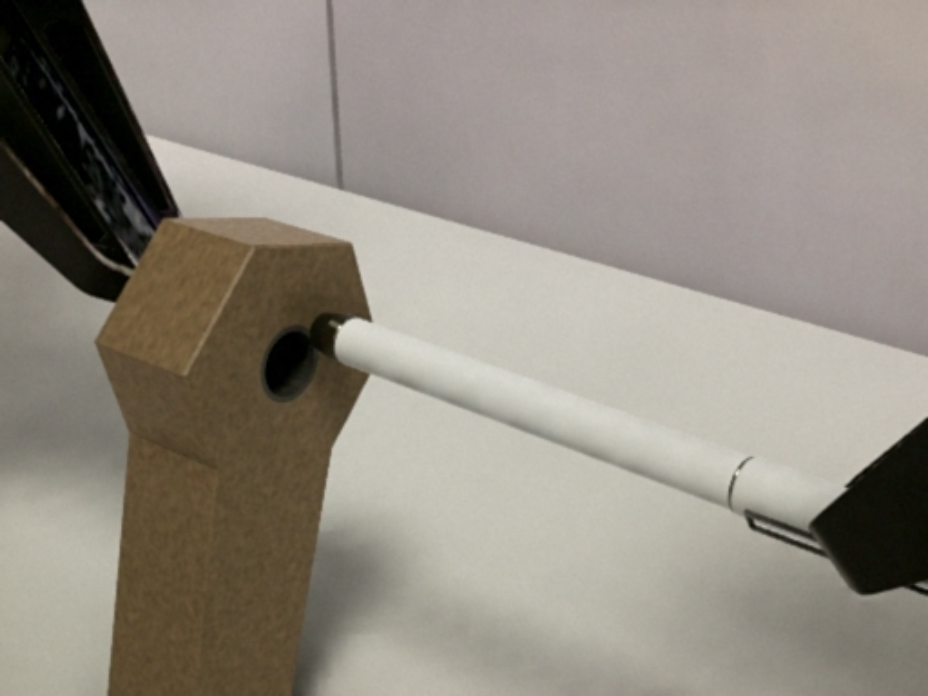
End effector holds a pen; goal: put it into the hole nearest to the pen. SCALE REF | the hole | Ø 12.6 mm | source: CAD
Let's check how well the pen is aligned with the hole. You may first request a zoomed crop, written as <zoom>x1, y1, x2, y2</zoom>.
<zoom>240, 210, 470, 440</zoom>
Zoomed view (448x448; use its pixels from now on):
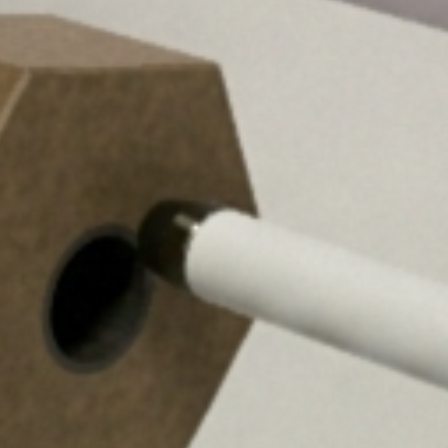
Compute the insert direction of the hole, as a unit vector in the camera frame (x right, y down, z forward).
[-0.77, -0.25, 0.59]
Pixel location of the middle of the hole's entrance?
(98, 299)
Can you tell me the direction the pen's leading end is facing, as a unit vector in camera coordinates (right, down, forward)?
[-0.76, -0.27, 0.60]
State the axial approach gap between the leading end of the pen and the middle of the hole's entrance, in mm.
3.4 mm
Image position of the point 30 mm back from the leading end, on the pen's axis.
(388, 317)
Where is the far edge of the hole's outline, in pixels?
(140, 313)
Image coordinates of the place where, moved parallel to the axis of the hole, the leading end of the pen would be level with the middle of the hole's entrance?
(123, 221)
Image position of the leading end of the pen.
(149, 229)
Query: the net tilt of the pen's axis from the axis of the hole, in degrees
1°
